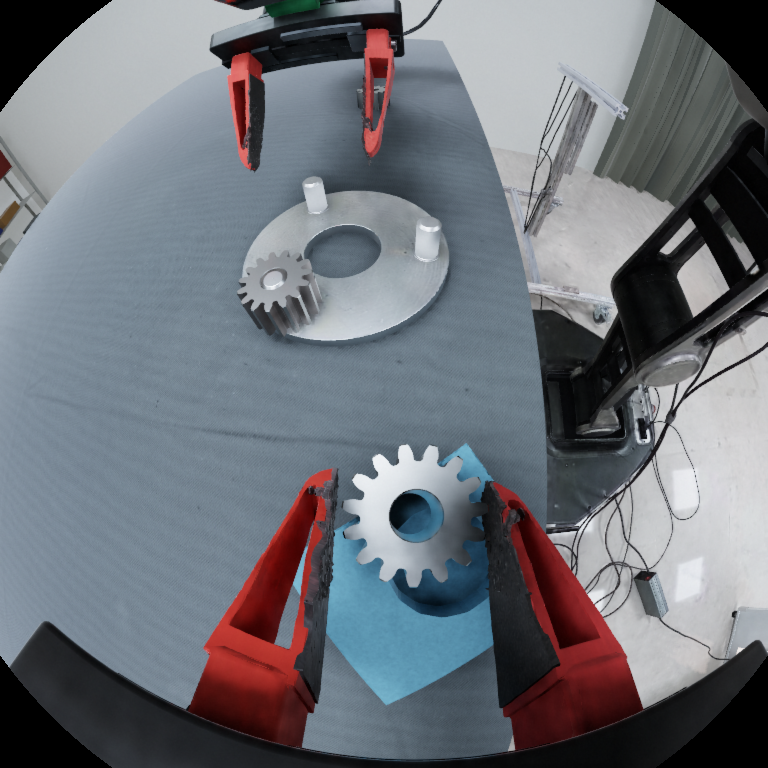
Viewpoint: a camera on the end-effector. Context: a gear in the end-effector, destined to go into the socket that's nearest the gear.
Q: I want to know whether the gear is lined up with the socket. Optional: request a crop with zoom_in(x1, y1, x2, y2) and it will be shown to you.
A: zoom_in(210, 280, 620, 690)
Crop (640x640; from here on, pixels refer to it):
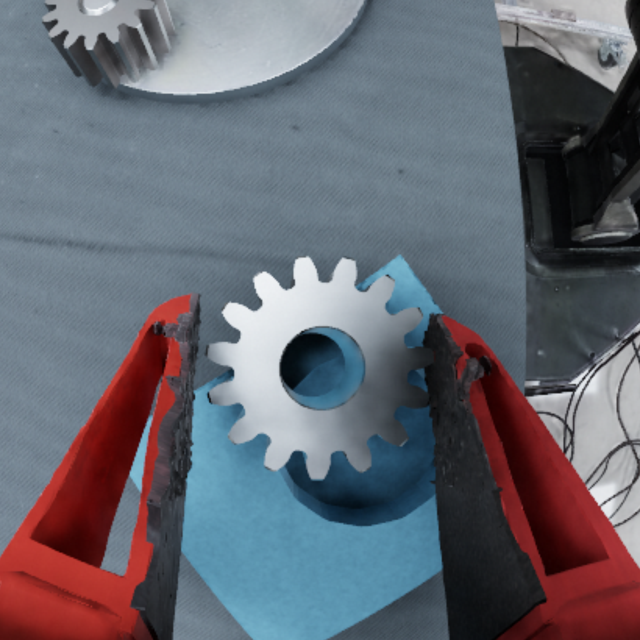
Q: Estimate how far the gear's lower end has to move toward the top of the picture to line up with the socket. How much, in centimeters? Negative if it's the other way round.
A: -1.90
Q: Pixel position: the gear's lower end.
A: [312, 364]
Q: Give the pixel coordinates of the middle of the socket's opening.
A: [369, 440]
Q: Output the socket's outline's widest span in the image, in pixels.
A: 186 px
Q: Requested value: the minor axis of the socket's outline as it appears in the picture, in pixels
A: 173 px
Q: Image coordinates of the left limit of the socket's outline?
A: [274, 443]
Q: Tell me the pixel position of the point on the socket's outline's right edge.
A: [459, 432]
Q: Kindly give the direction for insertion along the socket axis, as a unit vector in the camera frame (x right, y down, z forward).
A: [0.03, 0.37, 0.93]
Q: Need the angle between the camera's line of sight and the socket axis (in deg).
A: 13 degrees
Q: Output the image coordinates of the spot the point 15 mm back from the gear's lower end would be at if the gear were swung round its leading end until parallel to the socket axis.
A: [315, 366]
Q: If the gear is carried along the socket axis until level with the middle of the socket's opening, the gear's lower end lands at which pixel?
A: [311, 364]
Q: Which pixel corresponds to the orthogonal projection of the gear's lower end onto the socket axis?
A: [371, 442]
